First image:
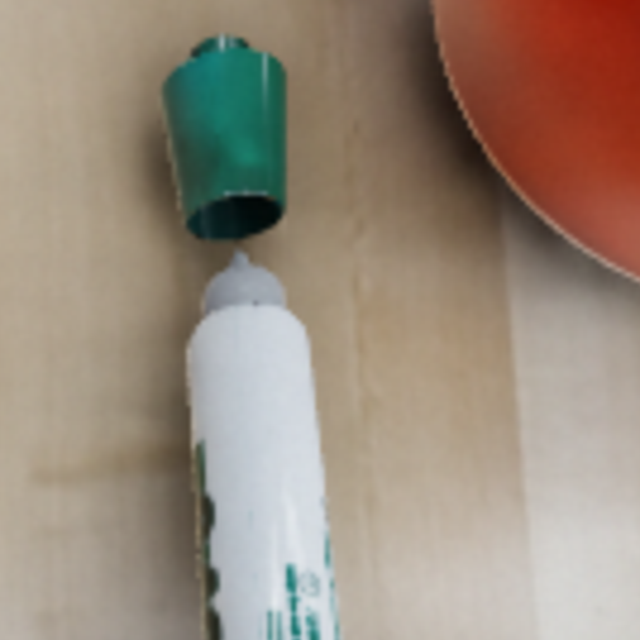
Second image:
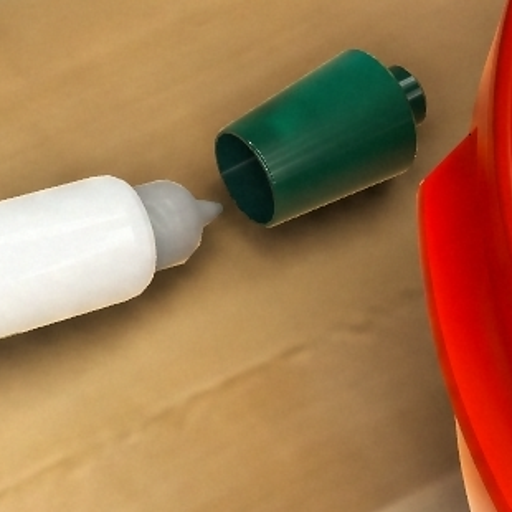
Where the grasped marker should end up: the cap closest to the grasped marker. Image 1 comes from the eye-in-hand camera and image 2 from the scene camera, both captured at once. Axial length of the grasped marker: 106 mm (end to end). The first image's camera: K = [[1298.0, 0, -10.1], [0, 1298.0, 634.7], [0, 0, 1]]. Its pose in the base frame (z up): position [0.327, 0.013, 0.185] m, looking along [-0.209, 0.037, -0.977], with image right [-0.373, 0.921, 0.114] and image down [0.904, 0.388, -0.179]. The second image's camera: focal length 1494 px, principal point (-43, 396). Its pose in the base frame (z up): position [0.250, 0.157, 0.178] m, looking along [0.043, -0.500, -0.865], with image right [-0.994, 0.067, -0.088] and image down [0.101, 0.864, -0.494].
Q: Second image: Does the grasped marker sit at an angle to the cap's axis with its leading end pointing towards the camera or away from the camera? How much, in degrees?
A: Away, 8°
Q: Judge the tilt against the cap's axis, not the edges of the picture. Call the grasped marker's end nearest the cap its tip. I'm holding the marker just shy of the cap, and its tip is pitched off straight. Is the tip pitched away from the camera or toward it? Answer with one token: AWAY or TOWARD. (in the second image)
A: AWAY
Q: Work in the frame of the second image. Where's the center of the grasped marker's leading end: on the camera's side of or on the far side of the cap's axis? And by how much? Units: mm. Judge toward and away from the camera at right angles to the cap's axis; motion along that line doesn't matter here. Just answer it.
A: Far side, 1 mm
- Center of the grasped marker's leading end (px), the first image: (239, 253)
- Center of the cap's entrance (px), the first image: (234, 218)
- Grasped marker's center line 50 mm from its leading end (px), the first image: (264, 549)
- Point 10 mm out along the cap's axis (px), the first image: (240, 280)
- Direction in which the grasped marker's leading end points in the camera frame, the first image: [0.01, -0.92, 0.39]
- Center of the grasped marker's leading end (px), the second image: (220, 207)
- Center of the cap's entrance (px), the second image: (244, 178)
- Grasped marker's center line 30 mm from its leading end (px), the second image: (28, 262)
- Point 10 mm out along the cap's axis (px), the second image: (184, 210)
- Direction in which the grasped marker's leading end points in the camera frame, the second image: [0.91, -0.28, 0.31]
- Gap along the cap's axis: 5 mm
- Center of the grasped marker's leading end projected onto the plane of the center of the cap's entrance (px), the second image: (247, 193)
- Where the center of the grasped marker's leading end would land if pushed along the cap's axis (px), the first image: (236, 225)
